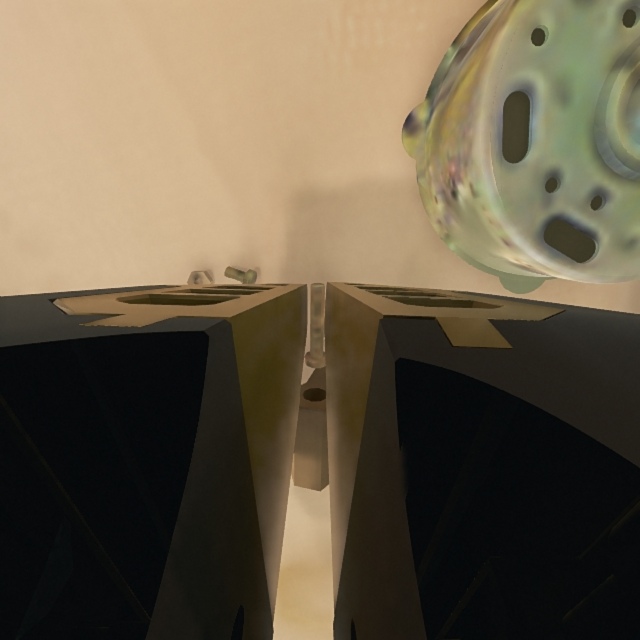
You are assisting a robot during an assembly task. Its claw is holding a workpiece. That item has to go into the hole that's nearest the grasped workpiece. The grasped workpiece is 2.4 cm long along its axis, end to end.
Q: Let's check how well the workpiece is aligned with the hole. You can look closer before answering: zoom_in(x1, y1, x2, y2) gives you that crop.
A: zoom_in(210, 260, 420, 470)
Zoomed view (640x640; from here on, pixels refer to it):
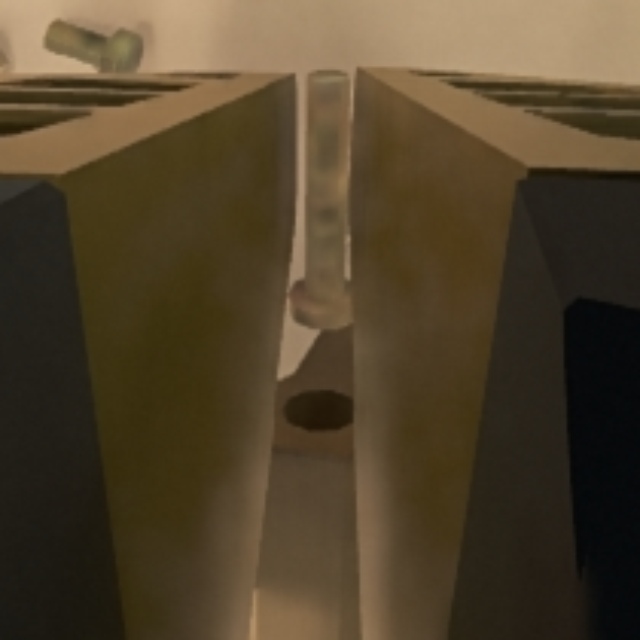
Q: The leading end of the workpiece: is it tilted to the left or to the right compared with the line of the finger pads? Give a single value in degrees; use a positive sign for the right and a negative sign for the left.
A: 0
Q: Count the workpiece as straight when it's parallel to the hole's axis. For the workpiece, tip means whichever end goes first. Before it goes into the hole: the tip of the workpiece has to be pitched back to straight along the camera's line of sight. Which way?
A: Toward the lens
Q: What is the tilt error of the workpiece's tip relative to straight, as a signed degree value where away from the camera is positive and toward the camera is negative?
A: +8°
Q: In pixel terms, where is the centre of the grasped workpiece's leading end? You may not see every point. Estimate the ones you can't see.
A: [324, 311]
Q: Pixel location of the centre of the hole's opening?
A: [320, 410]
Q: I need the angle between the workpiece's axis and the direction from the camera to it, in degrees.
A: 57
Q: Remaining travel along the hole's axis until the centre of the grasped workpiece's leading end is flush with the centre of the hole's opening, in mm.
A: 10.2 mm
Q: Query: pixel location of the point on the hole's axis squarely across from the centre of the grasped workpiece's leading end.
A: [323, 314]
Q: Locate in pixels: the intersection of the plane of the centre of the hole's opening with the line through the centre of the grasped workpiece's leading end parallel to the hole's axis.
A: [321, 406]
